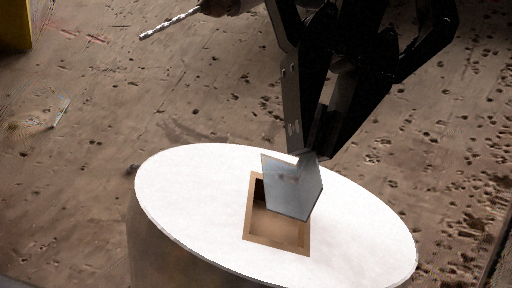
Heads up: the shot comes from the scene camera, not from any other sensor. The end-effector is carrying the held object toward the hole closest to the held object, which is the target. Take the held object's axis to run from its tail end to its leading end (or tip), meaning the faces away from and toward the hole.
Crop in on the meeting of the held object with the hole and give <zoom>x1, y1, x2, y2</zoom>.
<zoom>190, 128, 350, 288</zoom>
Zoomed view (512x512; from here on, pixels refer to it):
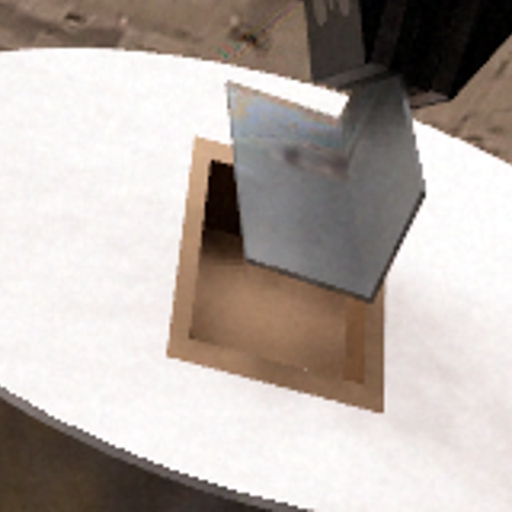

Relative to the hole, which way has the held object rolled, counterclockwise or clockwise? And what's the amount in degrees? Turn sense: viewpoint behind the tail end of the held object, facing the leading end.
Counterclockwise, 7°

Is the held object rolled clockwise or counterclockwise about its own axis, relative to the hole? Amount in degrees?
Counterclockwise, 7°

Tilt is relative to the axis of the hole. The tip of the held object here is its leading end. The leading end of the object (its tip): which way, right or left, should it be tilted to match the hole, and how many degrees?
Right, 7°

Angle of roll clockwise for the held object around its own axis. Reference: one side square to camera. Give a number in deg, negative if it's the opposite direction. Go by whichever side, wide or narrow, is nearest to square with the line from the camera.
-16

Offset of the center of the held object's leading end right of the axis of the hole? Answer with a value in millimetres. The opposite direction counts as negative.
-1.4

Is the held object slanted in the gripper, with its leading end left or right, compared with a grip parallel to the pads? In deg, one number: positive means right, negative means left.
0

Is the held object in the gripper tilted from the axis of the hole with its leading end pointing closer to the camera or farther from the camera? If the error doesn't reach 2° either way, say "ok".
ok

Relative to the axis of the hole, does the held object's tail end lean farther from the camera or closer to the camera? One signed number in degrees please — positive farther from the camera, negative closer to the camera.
-1

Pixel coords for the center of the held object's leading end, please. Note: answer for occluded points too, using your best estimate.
(295,190)

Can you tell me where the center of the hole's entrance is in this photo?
(283,266)

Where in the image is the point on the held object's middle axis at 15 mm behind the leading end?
(341,94)

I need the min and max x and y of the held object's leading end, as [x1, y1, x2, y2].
[224, 84, 372, 304]

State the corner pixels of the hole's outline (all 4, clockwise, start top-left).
(210,158), (368,201), (363,385), (189,338)

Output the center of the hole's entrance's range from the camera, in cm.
48.4 cm

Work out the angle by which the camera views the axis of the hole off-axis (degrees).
64°

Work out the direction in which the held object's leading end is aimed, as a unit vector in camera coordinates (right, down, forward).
[-0.38, 0.83, 0.41]

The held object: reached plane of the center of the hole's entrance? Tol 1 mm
No

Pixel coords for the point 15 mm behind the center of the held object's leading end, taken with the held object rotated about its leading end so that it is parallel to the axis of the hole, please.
(327,88)

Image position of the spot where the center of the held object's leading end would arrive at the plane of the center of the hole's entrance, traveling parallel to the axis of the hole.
(273,260)
